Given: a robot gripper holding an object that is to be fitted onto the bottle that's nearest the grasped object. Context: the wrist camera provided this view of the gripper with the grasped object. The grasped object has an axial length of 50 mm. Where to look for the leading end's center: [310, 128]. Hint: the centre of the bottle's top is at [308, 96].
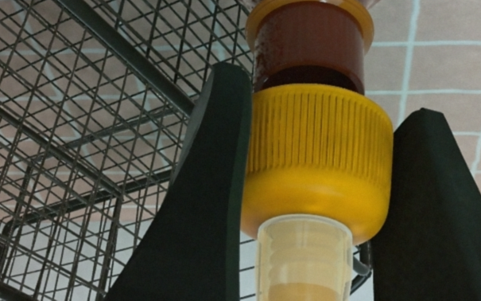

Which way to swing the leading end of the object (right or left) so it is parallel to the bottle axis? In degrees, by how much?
Left, 2°
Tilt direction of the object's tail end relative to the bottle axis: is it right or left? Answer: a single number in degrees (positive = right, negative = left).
-2
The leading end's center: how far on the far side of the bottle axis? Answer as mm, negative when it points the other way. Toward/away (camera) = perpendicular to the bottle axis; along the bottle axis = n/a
-6
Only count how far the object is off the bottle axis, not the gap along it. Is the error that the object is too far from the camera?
No
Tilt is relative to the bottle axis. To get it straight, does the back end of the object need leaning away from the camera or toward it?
Toward the camera
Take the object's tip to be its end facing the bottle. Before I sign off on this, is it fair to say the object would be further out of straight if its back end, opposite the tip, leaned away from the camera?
Yes
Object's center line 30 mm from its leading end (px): [303, 278]
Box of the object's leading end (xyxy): [229, 82, 392, 166]
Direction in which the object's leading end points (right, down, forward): [0.07, -0.80, 0.60]
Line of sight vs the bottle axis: 52°
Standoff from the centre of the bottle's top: 12 mm
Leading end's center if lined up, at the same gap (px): [308, 144]
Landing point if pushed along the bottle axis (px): [310, 79]
